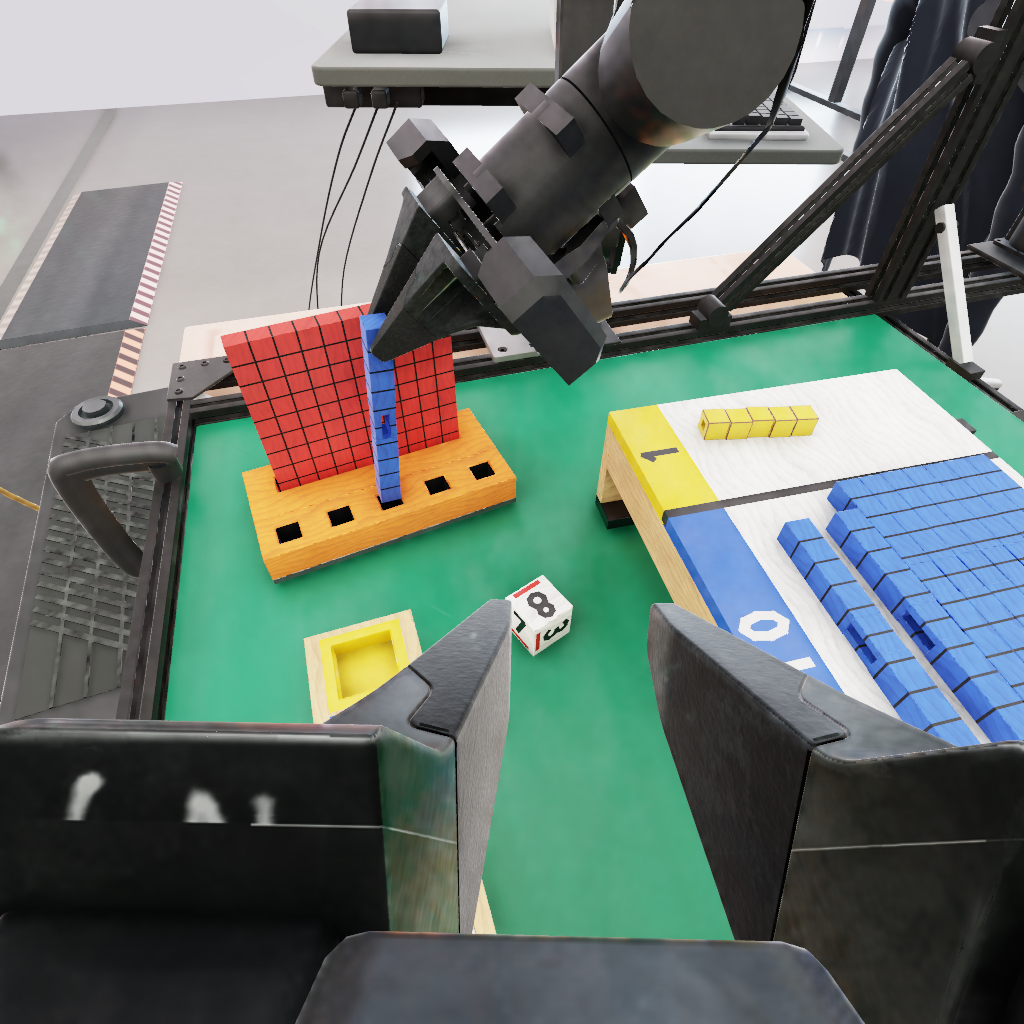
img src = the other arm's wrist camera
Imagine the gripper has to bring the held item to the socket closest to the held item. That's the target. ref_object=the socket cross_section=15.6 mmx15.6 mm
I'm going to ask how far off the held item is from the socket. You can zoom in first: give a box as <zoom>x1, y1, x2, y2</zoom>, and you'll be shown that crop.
<zoom>340, 410, 450, 520</zoom>
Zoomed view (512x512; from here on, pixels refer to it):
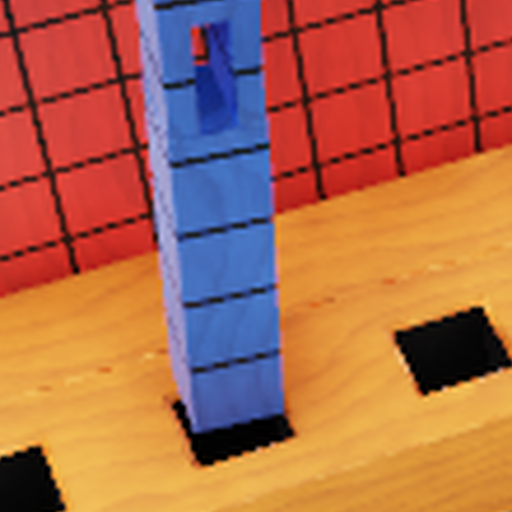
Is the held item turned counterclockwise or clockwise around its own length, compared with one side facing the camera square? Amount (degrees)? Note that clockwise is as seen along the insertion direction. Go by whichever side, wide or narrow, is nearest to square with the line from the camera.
12° counterclockwise
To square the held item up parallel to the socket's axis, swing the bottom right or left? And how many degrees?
5° right
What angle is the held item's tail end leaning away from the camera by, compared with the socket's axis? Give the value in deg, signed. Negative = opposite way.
-4
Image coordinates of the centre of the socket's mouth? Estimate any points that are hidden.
(232, 415)
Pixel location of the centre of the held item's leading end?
(227, 391)
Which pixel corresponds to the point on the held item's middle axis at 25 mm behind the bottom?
(219, 278)
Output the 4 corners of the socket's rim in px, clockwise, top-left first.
(166, 397), (267, 365), (300, 433), (197, 467)
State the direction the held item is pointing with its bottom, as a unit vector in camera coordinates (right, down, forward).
[-0.10, 0.64, 0.76]
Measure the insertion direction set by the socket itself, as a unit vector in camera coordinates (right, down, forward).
[0.00, 0.68, 0.74]
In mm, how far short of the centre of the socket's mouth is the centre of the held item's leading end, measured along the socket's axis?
3.3 mm
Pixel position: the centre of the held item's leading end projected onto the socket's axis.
(229, 400)
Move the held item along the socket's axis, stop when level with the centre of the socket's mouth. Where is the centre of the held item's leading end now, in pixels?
(231, 406)
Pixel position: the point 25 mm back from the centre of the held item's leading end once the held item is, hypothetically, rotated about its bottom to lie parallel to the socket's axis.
(202, 272)
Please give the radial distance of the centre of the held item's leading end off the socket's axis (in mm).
2.1
